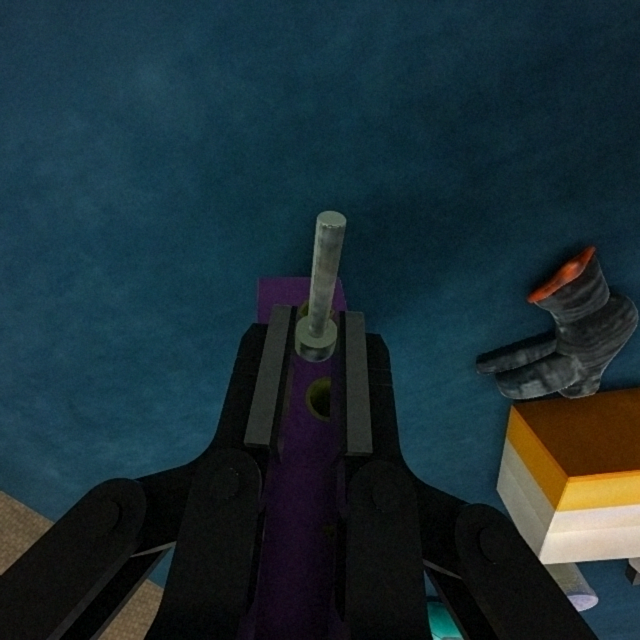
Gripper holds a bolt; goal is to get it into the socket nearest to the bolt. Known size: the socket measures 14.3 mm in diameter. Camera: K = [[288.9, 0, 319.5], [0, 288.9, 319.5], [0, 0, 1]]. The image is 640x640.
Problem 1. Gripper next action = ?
Move the bolt 8.3 mm right and 0.9 mm closer to the camera. Then slide it straight in.
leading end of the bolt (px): (314, 345)
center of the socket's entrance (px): (329, 398)
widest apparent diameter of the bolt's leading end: 40 px
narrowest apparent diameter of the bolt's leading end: 32 px
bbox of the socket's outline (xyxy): [310, 381, 348, 417]
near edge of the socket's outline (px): (325, 416)
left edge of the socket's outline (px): (310, 394)
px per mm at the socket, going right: 2.7
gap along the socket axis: 30.1 mm
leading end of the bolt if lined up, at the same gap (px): (341, 354)
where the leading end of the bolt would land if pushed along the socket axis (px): (308, 391)
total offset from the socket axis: 8.3 mm
